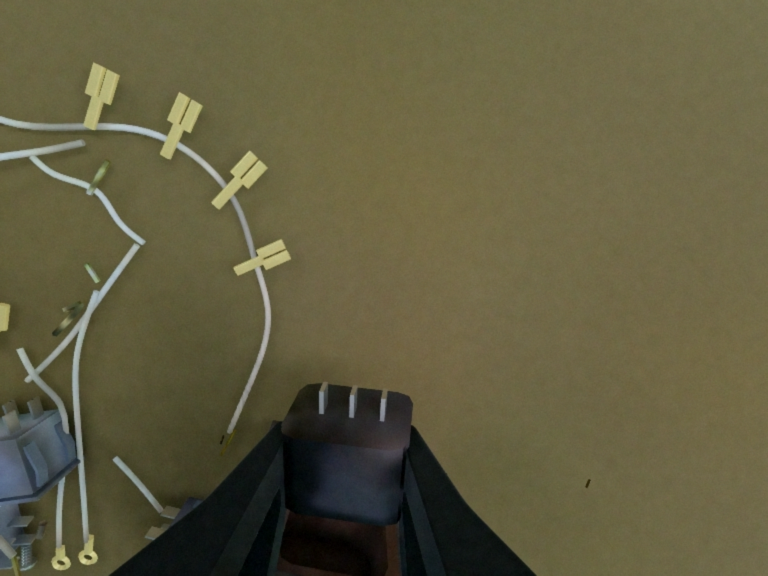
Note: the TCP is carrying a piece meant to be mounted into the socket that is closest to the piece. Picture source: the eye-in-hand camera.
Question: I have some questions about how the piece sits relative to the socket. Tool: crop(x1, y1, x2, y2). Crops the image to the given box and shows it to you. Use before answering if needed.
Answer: crop(150, 296, 430, 576)
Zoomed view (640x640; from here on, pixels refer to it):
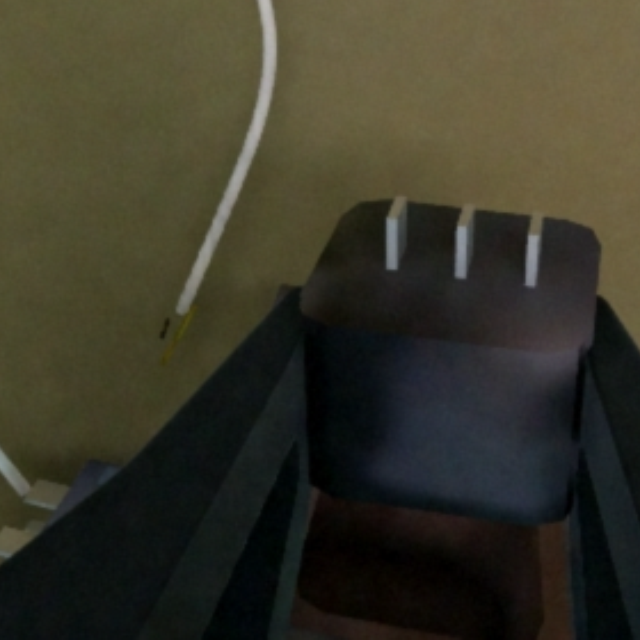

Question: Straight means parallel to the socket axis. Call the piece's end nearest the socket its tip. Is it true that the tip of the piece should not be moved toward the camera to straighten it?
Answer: No

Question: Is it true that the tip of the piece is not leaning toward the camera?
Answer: Yes

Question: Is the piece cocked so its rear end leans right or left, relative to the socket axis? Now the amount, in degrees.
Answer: 13° left

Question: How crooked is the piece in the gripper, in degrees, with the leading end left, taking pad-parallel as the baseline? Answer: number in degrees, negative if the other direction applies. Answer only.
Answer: 0

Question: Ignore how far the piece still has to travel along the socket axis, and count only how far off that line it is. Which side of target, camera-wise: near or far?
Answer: Near.

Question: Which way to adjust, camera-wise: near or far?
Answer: Far.

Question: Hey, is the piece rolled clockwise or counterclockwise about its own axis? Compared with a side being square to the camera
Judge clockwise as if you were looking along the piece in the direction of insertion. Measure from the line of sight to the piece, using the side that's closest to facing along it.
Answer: Clockwise

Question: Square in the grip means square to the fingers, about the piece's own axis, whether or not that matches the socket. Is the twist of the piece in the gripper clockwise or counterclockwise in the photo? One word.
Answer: clockwise

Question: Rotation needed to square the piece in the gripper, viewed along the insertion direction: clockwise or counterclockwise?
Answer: Counterclockwise

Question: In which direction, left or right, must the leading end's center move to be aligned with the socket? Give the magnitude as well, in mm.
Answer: 1.1 mm right

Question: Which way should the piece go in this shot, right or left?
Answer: It should go right.

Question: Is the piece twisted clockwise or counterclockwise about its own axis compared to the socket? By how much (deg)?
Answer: 9° clockwise

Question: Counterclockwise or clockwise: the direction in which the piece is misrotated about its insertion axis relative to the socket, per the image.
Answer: clockwise

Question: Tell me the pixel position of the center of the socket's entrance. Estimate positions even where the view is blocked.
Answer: [424, 545]

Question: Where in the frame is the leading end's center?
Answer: [453, 429]

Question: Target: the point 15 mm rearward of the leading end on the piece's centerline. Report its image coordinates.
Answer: [457, 317]

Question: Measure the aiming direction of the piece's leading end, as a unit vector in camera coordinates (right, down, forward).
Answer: [-0.05, 0.93, 0.35]
